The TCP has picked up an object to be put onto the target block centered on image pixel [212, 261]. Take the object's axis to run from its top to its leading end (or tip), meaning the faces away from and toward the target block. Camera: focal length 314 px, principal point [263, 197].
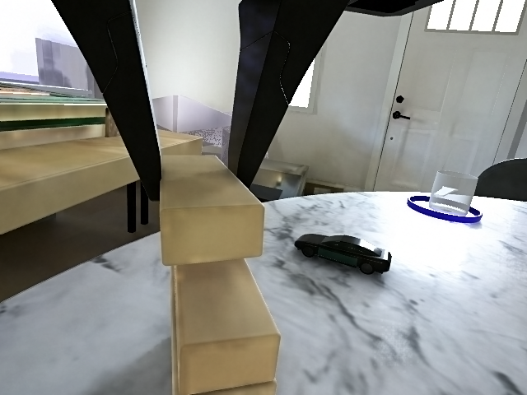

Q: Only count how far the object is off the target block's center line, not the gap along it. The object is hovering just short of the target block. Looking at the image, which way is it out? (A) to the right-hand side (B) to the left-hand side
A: B

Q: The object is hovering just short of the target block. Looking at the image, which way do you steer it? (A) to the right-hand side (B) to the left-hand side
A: A

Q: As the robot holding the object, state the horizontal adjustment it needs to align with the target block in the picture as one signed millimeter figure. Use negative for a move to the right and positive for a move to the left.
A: -6 mm

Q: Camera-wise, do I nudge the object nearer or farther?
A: nearer

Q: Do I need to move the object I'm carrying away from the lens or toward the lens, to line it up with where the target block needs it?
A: I need to move it toward the lens.

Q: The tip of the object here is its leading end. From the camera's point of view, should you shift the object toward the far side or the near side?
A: The near side

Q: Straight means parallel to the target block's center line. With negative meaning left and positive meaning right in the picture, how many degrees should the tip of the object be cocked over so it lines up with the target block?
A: -3°
